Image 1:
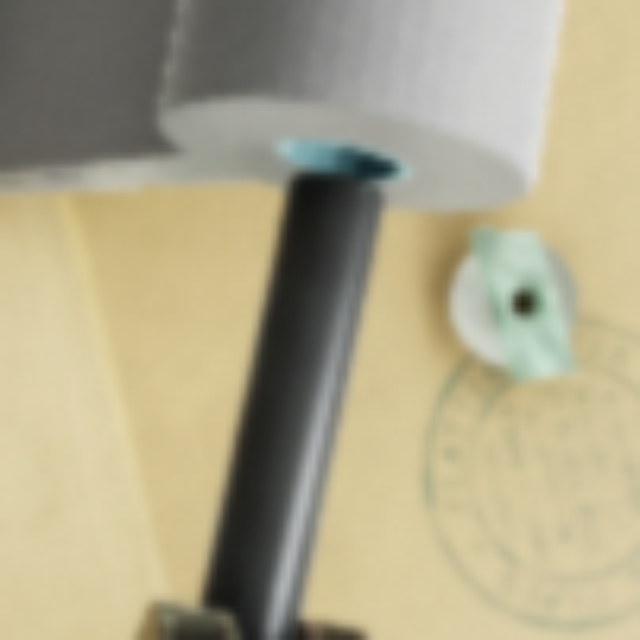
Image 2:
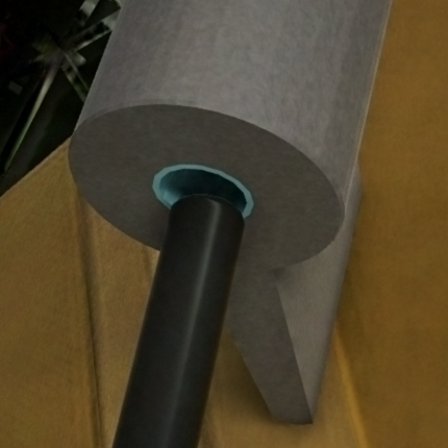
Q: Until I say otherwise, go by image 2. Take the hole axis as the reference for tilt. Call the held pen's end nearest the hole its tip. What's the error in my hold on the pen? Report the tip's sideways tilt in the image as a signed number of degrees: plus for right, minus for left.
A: -3°

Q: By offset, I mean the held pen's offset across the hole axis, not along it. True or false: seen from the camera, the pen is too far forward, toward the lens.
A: False

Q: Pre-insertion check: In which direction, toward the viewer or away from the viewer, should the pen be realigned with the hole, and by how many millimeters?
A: Toward the viewer, 0.7 mm

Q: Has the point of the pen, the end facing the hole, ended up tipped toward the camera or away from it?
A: Toward the camera

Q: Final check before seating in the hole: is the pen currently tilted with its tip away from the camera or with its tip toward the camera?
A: It is tilted with its tip 3° toward the camera.

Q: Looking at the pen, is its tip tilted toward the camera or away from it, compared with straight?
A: toward

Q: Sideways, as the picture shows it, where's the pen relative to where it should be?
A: Too far right
